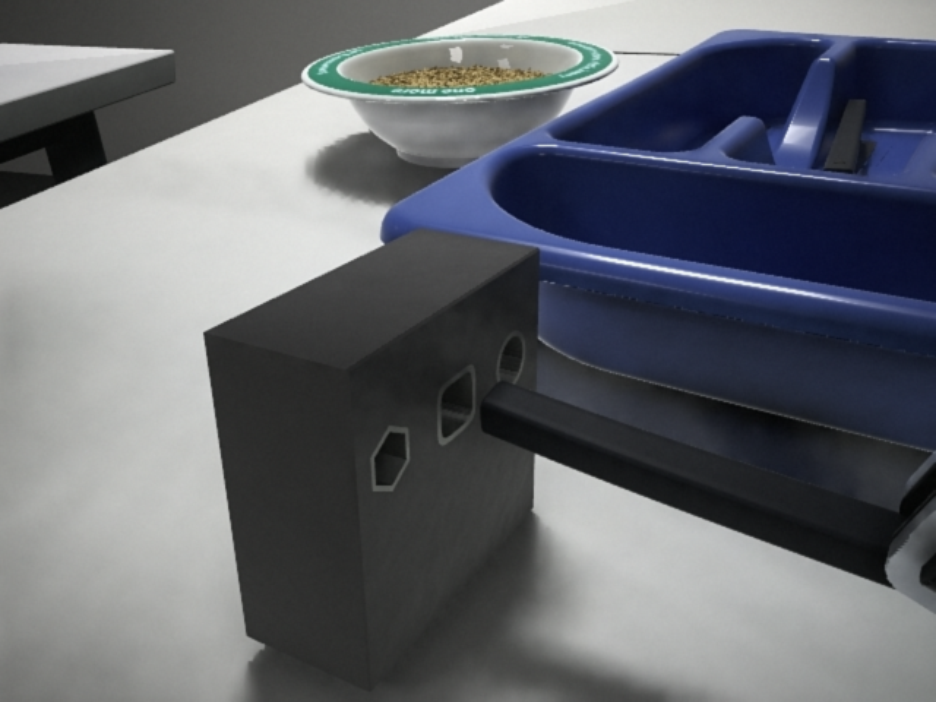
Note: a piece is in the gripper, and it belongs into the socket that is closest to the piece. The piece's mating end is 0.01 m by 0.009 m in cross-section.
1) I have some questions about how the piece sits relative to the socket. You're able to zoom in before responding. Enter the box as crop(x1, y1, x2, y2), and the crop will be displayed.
crop(380, 280, 610, 510)
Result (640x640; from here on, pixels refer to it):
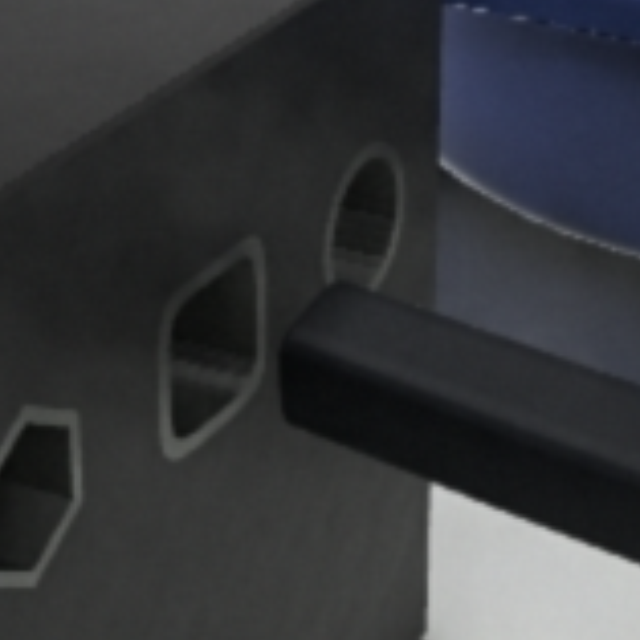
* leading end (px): (305, 349)
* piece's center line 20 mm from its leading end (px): (563, 436)
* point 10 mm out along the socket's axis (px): (341, 381)
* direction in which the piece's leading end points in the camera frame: [-0.87, -0.27, 0.41]
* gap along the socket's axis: 3.7 mm
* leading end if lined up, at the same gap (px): (260, 360)
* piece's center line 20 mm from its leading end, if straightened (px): (564, 417)
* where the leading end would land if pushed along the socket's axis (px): (261, 338)

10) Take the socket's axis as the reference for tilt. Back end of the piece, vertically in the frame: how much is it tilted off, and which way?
4°, down

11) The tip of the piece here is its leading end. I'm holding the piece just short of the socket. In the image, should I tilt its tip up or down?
Down

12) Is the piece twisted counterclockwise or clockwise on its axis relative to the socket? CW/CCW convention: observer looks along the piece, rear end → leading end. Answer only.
counterclockwise

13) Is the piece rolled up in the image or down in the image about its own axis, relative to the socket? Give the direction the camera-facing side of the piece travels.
down

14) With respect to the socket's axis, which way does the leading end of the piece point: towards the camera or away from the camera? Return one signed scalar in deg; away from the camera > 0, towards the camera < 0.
-3

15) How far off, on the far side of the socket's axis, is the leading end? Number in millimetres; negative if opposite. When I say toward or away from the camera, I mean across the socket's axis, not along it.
6.8

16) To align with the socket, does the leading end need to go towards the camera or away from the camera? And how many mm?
towards, 6.8 mm
